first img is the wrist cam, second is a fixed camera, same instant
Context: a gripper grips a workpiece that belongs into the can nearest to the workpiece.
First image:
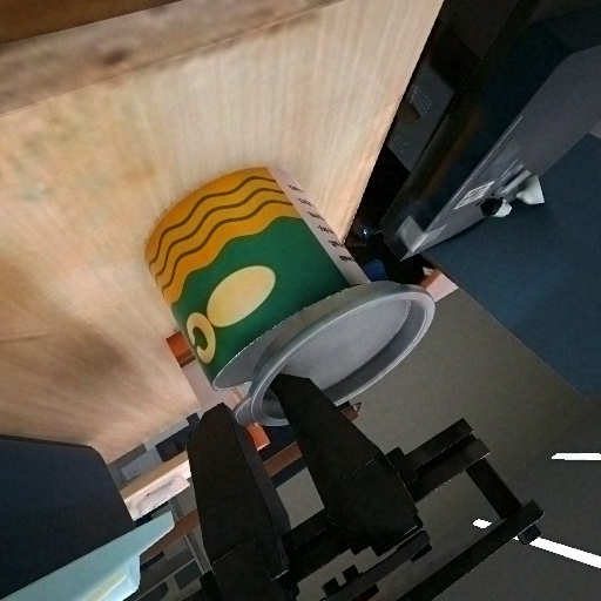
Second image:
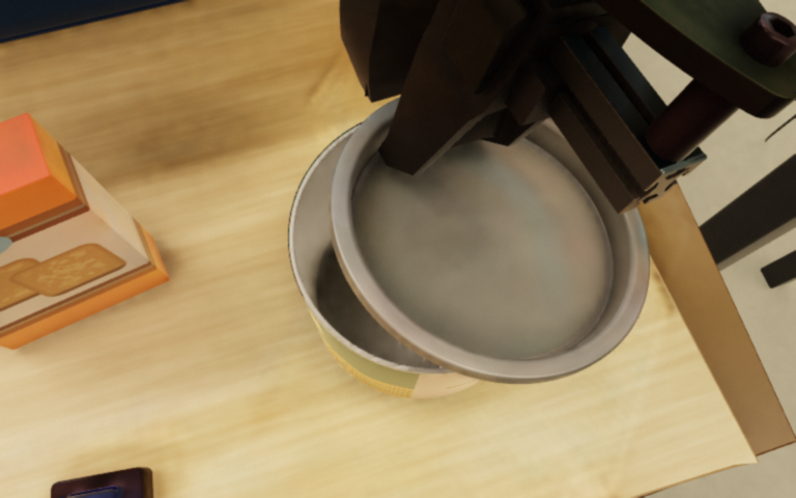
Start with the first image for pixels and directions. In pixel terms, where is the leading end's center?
(333, 344)
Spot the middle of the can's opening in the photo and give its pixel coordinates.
(296, 339)
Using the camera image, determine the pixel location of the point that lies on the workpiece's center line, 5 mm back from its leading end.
(341, 356)
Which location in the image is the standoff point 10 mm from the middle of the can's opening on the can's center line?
(311, 364)
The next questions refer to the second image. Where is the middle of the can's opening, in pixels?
(430, 230)
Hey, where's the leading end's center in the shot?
(482, 236)
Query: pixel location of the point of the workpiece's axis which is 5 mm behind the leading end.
(491, 224)
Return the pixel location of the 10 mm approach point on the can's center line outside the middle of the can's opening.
(434, 213)
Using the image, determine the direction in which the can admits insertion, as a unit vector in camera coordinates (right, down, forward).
[-0.02, 0.33, 0.94]
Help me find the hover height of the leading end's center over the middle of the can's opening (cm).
0.9
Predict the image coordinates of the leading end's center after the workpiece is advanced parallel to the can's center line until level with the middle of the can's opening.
(476, 251)
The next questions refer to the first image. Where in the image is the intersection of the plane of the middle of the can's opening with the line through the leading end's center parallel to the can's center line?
(317, 321)
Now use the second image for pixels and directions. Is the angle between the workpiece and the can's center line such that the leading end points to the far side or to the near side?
Near side
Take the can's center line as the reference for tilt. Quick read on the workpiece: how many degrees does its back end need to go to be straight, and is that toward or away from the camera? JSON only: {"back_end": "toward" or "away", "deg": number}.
{"back_end": "toward", "deg": 12}
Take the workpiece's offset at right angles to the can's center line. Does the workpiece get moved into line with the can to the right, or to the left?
left
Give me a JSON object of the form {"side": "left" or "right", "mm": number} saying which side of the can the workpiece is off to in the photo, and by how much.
{"side": "right", "mm": 11}
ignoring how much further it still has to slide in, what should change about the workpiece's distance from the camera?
make it farther
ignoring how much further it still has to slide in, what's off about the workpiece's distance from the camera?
it's too close
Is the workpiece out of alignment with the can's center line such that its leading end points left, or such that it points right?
Left
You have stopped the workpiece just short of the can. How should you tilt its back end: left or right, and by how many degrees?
Left, 9°
